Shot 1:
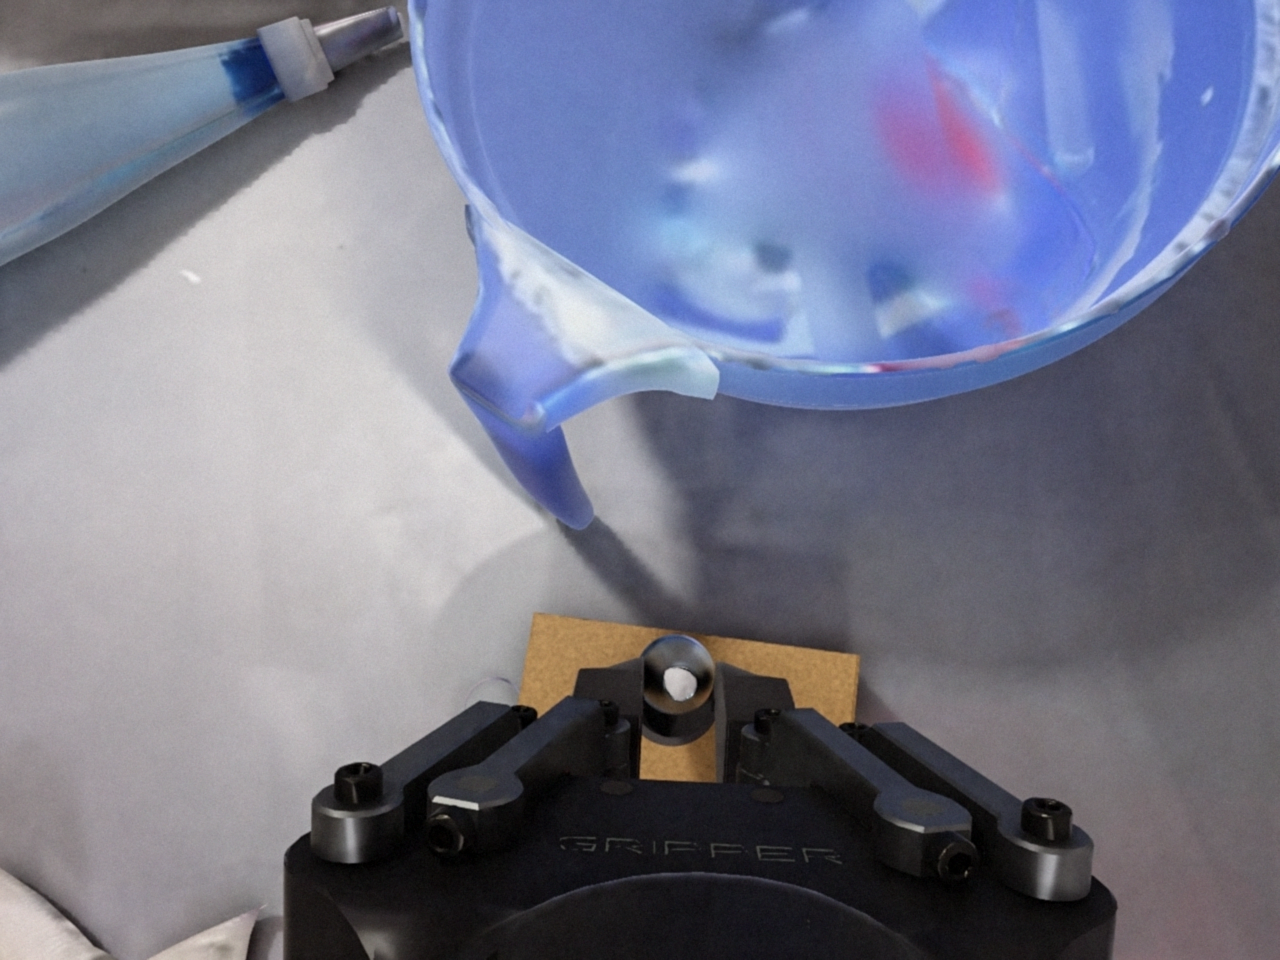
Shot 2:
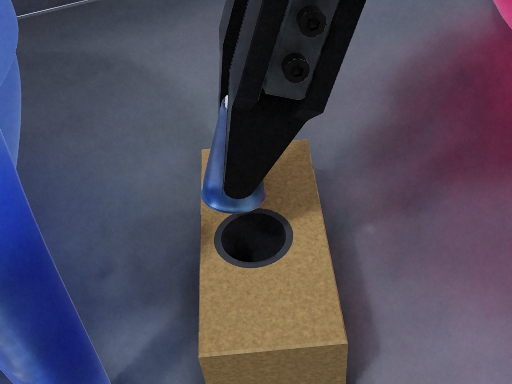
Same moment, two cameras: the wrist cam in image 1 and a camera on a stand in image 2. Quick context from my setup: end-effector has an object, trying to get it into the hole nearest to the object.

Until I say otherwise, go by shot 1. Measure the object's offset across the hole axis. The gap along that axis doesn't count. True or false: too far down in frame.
False

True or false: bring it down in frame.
True

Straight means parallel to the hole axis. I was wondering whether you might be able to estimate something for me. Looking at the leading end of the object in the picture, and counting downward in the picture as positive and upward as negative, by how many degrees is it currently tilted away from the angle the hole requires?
-9°

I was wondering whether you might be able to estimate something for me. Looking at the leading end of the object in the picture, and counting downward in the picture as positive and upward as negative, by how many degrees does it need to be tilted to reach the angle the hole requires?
+9°

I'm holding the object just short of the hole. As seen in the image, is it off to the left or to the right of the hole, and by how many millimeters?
To the right, 2 mm

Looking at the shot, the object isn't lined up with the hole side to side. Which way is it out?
Right

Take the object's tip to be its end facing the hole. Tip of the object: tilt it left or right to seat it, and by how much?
Right by 7°

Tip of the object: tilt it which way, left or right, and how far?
7° to the right
